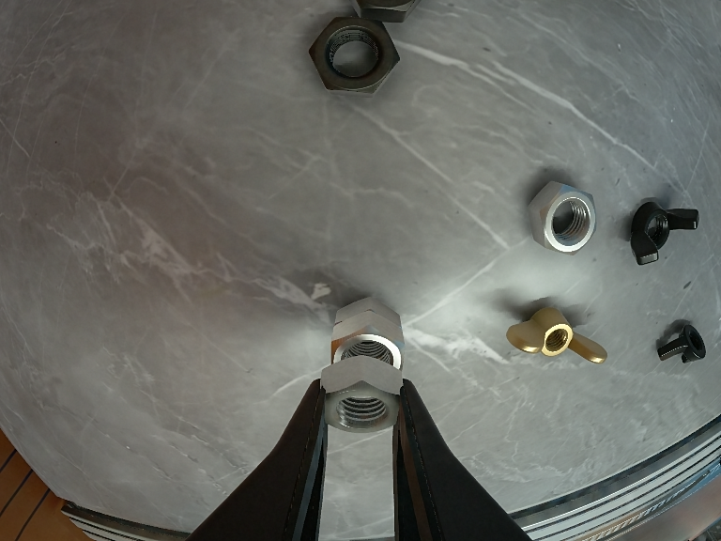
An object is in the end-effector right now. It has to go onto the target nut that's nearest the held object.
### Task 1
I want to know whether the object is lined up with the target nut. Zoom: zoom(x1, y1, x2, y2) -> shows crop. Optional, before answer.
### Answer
zoom(300, 300, 460, 460)
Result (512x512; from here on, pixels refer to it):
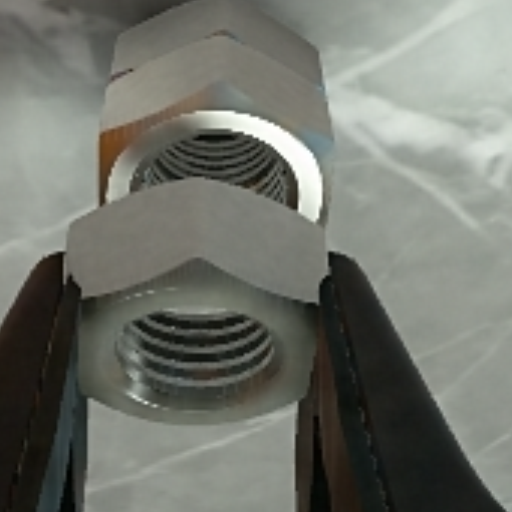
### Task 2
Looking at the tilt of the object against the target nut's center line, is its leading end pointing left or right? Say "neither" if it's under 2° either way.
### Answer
neither
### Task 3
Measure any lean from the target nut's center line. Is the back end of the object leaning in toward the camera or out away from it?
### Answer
away
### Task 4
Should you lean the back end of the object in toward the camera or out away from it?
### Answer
toward
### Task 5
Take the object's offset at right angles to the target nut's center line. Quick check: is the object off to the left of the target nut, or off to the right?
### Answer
It's off to the left.
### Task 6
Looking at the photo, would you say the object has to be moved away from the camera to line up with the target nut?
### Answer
No
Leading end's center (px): [195, 262]
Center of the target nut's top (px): [214, 202]
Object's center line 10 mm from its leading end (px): [194, 345]
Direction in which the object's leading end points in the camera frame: [0.01, -0.53, 0.85]
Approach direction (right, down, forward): [0.02, -0.36, 0.93]
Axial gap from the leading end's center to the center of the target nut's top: 6.6 mm
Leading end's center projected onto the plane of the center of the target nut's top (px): [196, 221]
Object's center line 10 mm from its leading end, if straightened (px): [193, 332]
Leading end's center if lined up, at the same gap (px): [213, 242]
